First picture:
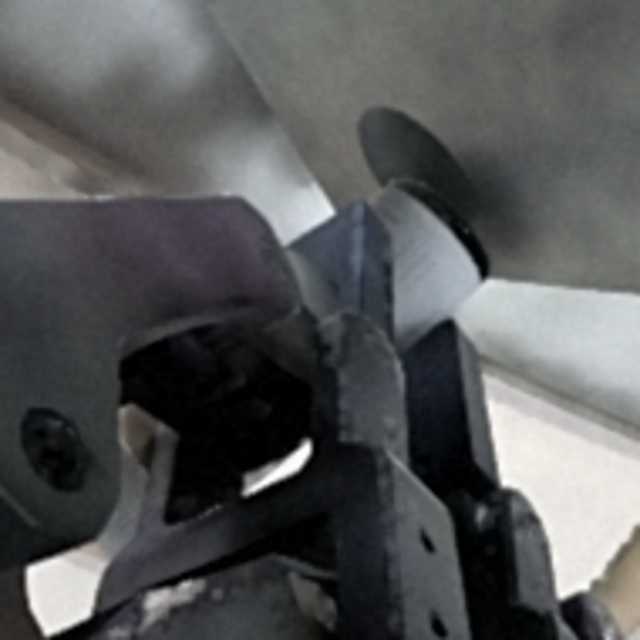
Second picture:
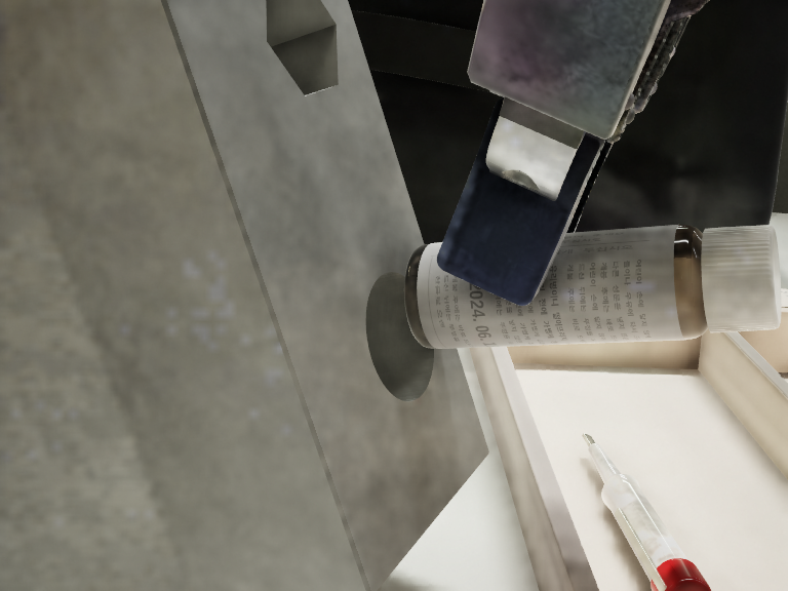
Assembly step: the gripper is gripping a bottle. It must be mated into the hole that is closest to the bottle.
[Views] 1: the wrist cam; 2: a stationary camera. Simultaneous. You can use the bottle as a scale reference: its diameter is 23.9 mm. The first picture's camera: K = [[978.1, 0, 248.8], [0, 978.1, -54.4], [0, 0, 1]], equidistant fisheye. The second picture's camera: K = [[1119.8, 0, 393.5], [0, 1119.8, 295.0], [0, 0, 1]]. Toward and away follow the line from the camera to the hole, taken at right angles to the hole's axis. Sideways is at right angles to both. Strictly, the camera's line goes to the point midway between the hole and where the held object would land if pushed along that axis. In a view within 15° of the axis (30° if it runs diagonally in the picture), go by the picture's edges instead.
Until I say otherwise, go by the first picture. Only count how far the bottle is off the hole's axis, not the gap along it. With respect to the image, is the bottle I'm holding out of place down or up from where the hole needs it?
down

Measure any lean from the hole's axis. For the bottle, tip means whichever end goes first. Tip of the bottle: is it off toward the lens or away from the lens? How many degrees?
Toward the lens, 10°

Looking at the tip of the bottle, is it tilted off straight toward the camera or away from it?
Toward

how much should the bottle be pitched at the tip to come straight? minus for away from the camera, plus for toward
-10°

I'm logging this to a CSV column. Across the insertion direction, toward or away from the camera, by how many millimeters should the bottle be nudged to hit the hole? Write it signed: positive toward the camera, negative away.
-2.5
